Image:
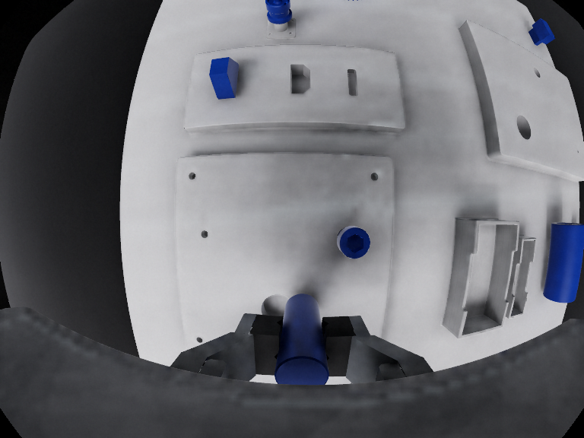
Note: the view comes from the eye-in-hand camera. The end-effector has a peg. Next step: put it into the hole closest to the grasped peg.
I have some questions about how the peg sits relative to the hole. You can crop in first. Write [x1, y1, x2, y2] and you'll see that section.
[230, 240, 380, 390]
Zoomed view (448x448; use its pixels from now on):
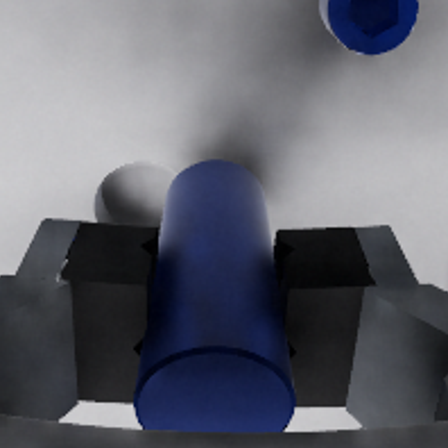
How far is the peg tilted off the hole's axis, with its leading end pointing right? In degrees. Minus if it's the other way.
-1
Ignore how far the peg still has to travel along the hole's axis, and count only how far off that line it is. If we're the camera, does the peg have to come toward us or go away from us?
away from us
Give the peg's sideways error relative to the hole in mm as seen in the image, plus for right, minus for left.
+11.3 mm
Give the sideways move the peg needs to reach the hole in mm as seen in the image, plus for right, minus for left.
-11.3 mm
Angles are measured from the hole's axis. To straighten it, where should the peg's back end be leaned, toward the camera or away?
It should be leaned toward the camera.
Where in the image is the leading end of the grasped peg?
(215, 204)
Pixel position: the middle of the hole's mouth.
(144, 209)
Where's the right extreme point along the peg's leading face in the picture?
(265, 209)
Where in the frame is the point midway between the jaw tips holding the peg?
(215, 268)
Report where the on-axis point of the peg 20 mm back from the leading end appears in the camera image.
(215, 267)
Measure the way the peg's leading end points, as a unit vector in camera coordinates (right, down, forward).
[0.04, -0.08, 1.00]
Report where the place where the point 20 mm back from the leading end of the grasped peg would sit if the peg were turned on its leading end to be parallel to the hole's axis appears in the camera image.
(214, 263)
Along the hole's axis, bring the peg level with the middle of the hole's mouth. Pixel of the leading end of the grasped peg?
(215, 193)
